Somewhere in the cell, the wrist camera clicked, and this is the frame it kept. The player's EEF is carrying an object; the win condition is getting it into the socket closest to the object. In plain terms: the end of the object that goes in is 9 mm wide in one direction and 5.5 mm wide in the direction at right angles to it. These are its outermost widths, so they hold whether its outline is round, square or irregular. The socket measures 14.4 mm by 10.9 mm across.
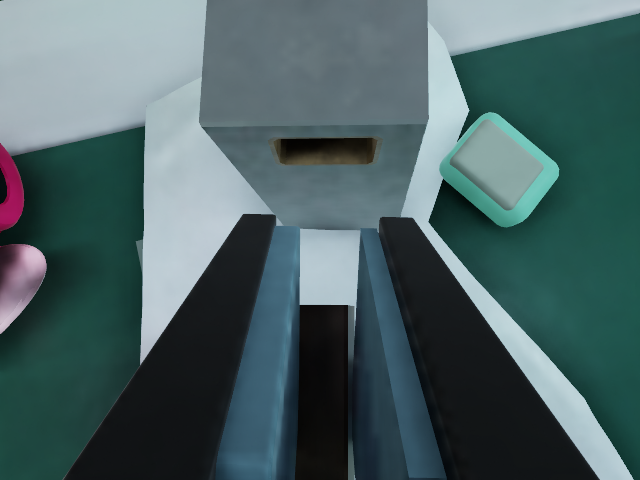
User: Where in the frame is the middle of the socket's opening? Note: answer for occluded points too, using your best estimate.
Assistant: [325, 152]

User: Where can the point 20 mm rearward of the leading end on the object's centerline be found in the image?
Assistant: [319, 456]

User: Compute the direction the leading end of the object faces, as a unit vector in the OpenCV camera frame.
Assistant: [0.02, -0.99, 0.16]

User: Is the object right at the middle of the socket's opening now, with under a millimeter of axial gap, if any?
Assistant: No

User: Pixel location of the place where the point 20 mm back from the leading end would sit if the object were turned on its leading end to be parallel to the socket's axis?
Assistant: [318, 456]

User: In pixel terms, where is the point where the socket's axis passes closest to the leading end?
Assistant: [321, 304]

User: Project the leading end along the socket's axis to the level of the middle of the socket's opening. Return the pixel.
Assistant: [325, 160]

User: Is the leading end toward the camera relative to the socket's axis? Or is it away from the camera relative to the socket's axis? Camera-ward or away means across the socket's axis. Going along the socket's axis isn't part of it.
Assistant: Away

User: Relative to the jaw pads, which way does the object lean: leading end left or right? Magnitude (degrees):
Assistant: 0 degrees

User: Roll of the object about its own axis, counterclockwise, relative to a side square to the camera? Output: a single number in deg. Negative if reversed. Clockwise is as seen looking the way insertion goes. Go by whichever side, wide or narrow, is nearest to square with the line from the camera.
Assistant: +21

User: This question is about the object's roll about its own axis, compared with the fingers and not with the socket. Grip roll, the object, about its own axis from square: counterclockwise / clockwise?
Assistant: Counterclockwise

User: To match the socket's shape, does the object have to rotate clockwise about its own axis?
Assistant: Yes

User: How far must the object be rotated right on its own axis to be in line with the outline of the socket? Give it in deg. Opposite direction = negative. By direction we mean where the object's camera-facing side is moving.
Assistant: +16
